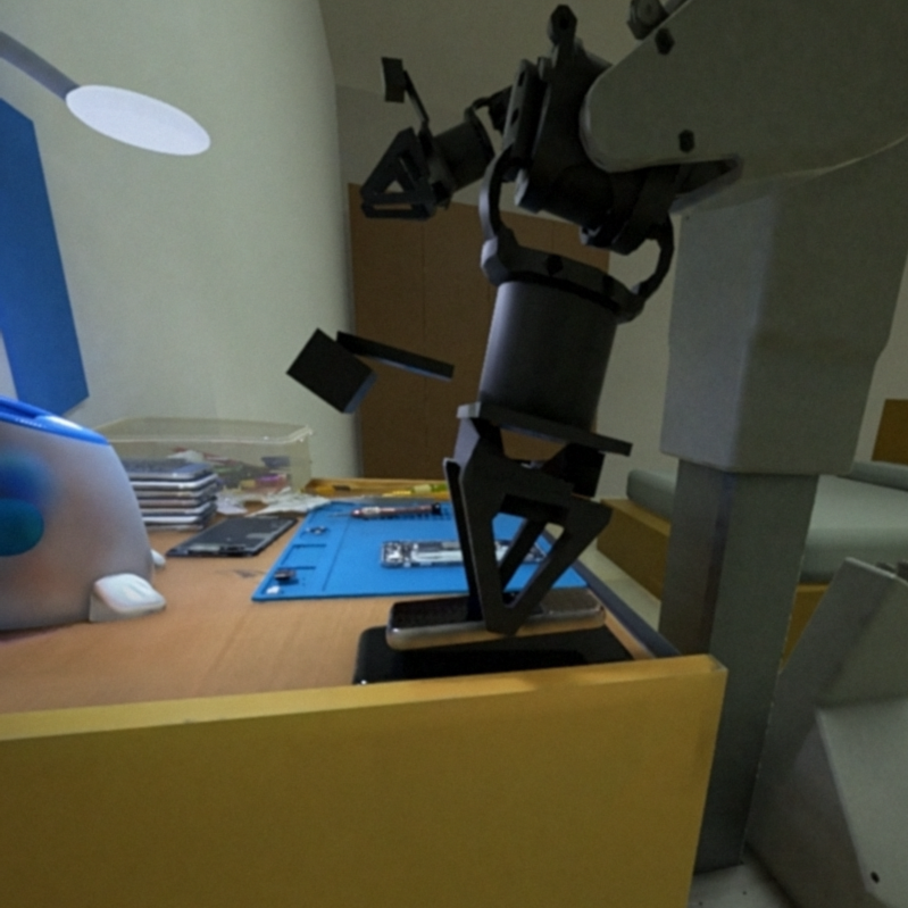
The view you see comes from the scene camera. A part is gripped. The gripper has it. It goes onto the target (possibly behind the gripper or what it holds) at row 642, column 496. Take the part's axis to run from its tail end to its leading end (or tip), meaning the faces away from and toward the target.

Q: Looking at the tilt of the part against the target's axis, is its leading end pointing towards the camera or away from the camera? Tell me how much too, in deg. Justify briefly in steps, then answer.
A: If it were straight, the part would be seen about 66° from end-on
It's seen about 68° from end-on
Its tail end leans 68 - 66 = 2° away from the camera, so its leading end points towards the camera
Final answer: 2 degrees towards

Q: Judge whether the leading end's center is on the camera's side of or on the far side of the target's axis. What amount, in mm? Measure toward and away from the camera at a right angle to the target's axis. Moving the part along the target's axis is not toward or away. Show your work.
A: Leading end at [498, 624], target at [496, 642]
Gap along the axis ≈ 12.9 mm
Pushed straight on, it lands at [497, 646]
Its miss has a component of 3.6 px towards the camera
Scale that way ≈ 0.81 px/mm
Offset = 3.6 / 0.81 = 4.4 mm
Final answer: 4.4 mm to the camera's side

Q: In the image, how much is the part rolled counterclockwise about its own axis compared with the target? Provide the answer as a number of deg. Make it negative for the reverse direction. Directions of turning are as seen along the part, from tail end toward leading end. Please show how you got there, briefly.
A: Across its leading end, its midline runs from [391, 635] to [594, 613]
Matched to the target, that would run from [391, 636] to [594, 613]
So it's rolled about 1° clockwise
Final answer: -1

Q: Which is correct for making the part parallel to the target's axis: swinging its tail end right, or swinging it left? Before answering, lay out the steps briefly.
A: Leading end at [498, 624]
10 mm back along its center line: [497, 606]
If it were straight, that would be at [498, 606]
The difference has a component of 1.3 px left
At about 1.92 px/mm, that's 1.3 / 1.92 = 0.7 mm
Its tail end leans asin(0.7 / 10) = 4° that way, so its leading end points right
Final answer: right

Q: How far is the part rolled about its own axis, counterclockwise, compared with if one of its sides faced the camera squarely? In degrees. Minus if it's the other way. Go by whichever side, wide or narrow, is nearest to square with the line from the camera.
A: 7
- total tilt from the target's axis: 4 degrees
